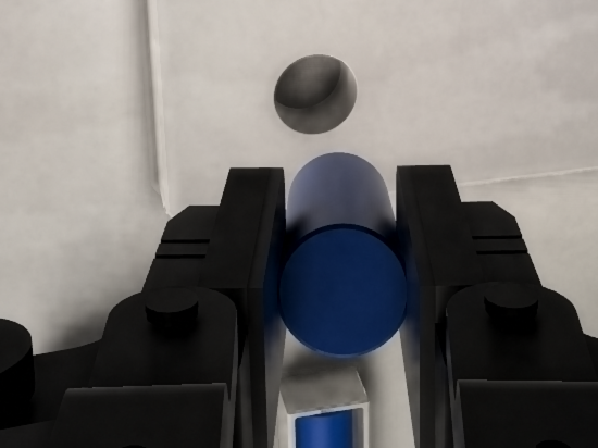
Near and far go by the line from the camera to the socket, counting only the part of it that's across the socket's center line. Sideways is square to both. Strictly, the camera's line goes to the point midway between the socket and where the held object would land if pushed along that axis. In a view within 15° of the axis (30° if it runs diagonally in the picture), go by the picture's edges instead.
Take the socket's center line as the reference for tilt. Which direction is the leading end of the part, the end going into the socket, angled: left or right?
right
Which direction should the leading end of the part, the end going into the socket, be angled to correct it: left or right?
left
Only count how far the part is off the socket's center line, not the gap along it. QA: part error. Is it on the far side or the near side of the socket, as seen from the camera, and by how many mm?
Near side, 7.4 mm
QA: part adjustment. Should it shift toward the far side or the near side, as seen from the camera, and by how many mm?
Far side, 7.4 mm
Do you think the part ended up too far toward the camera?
Yes
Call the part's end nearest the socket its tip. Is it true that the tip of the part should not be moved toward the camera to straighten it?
No
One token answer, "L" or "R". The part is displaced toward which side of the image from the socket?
L
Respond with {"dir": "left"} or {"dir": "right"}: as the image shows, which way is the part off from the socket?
{"dir": "left"}
